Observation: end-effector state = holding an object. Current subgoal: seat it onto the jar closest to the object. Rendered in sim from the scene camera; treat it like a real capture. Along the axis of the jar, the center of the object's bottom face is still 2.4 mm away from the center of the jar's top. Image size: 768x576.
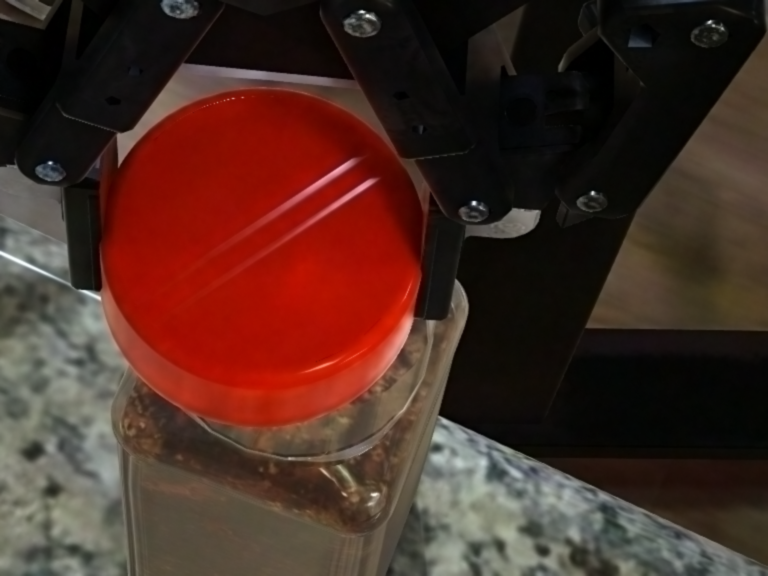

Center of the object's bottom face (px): (260, 276)
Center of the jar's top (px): (301, 283)
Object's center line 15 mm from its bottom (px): (262, 246)
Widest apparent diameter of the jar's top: 282 px
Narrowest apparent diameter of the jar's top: 256 px
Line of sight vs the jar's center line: 24°
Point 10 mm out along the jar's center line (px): (304, 260)
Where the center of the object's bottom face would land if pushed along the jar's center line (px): (259, 282)
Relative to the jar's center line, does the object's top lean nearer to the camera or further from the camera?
Nearer
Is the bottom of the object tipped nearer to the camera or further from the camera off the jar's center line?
Further
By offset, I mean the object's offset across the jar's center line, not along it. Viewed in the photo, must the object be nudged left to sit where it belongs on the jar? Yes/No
No
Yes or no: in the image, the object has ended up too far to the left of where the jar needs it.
Yes
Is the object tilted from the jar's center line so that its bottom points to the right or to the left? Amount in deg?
0°
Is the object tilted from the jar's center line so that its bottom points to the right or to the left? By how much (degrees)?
0°
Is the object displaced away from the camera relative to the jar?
No
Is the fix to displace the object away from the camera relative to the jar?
Yes
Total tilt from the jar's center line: 3°
